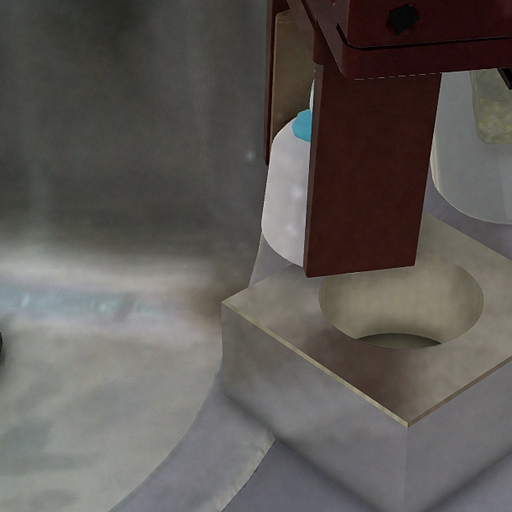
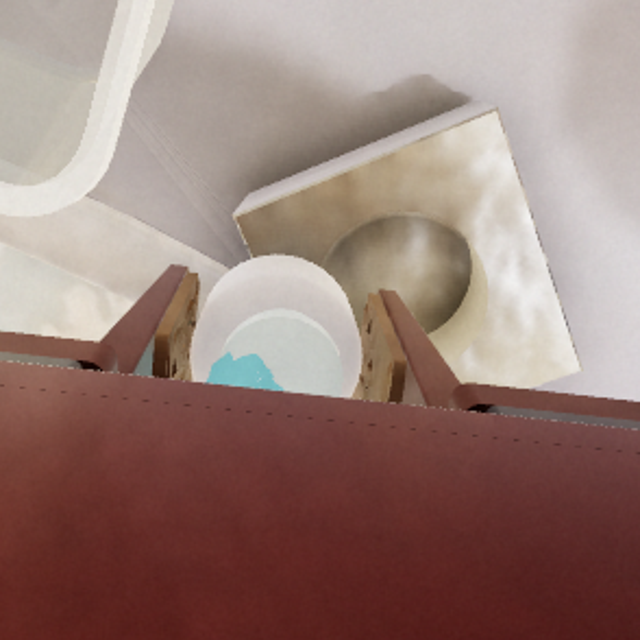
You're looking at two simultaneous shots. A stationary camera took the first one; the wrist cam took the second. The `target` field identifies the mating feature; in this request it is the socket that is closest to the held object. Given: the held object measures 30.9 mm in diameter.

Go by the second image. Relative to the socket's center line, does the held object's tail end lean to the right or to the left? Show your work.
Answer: Leading end at [277, 331]
30 mm back along its center line: [275, 374]
If it were straight, that would be at [261, 388]
The difference has a component of 13.8 px to the right
At about 6.01 px/mm, that's 13.8 / 6.01 = 2.3 mm
Its tail end leans asin(2.3 / 30) = 4° that way, so its leading end points to the left
So: Right
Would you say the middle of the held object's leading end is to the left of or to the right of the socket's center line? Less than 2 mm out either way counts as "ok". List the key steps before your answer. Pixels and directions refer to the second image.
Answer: Leading end at [277, 331], socket at [400, 298]
Gap along the axis ≈ 2.9 mm
Pushed straight in, it lands at [278, 326]
Its miss has a component of 120.5 px to the left
Scale that way ≈ 4.9 px/mm
Offset = 120.5 / 4.9 = 24.6 mm
So: Left
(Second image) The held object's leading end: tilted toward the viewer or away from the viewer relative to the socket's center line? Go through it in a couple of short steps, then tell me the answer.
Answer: If it were straight, the held object would be seen about 19° from end-on
It's seen about 14° from end-on
Its tail end leans 19 - 14 = 5° toward the viewer, so its leading end points away from the viewer
So: Away
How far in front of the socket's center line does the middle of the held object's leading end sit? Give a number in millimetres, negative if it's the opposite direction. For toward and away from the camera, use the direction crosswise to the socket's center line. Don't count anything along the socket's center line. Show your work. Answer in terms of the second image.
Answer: The second image: leading end at [277, 331], socket at [400, 298]
The first image: leading end at [331, 229], socket at [401, 297]
Let g be the gap along the axis, d the offset away from the second image's camera, and s the offset to the right in the second image
s ≈ -24.6 mm
In the second image it looks 1.2 mm out along the axis: 0.29 g + 0.92 d + 0.26 s = 1.2
In the first image it looks 14.1 mm out along the axis: 0.8 g - 0.23 d - 0.55 s = 14.1
Solving: g = 2.8 mm, d = 7.4 mm
So: -7.4
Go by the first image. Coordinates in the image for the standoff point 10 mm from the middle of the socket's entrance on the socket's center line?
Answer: [403, 258]
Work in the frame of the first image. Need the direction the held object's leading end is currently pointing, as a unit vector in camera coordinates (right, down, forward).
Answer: [-0.15, 0.80, 0.58]
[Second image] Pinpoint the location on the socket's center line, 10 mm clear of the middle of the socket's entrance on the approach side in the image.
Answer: [404, 313]
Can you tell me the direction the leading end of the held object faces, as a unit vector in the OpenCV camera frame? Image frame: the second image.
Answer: [-0.04, -0.24, 0.97]
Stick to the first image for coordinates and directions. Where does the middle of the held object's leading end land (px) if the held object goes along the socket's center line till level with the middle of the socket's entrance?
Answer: [331, 240]
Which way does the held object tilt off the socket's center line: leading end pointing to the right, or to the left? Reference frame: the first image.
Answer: Left
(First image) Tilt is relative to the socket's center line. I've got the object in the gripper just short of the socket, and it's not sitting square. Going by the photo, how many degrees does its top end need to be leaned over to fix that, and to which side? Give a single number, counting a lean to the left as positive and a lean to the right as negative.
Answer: 6°
